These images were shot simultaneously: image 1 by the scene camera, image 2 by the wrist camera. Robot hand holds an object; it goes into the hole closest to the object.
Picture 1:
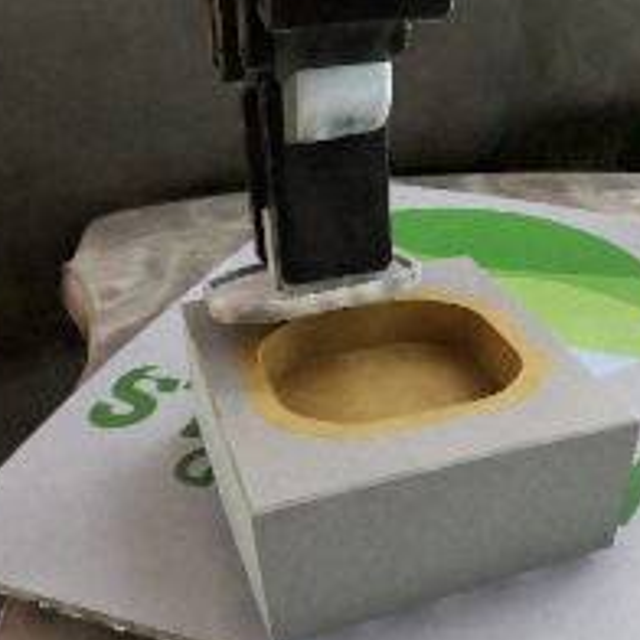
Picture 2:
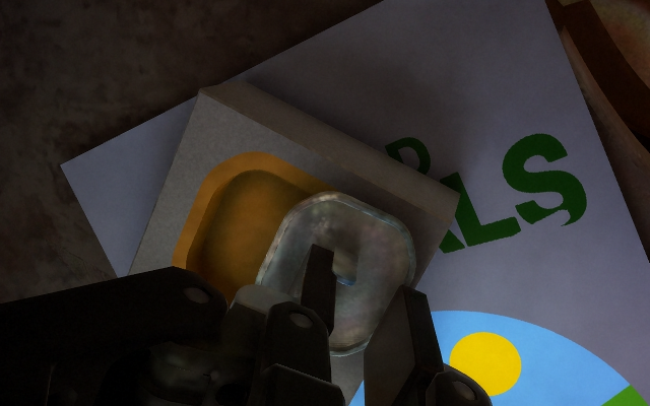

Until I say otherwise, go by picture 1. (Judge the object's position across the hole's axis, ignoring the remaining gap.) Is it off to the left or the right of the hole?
left
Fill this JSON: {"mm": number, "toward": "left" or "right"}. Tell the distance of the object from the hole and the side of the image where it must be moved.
{"mm": 14.3, "toward": "right"}
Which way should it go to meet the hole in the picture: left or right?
Right
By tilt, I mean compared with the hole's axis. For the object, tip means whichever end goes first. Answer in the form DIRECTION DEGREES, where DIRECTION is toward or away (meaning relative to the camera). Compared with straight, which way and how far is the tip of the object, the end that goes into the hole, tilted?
toward 10
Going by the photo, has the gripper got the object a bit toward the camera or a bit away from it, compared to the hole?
A bit away from the camera, 14.6 mm.
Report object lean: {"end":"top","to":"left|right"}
{"end":"top","to":"left"}
